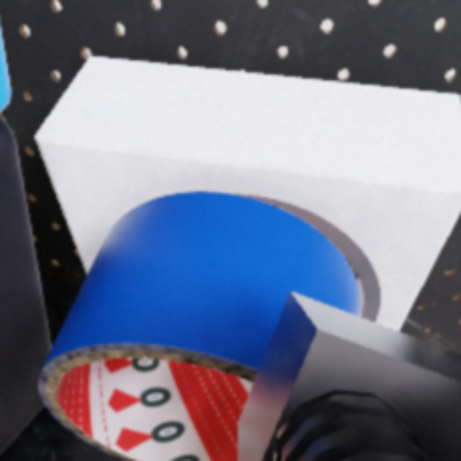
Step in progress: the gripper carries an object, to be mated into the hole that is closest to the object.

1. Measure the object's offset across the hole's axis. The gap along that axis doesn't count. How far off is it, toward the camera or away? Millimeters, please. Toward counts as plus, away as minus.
+19 mm

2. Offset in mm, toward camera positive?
19 mm

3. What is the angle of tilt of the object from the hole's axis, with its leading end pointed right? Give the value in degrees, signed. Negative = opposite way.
0
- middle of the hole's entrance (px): (247, 300)
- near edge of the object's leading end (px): (248, 196)
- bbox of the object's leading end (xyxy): [100, 190, 359, 370]
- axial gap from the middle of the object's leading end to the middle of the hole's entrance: 17 mm
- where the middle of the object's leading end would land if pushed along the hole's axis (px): (236, 261)
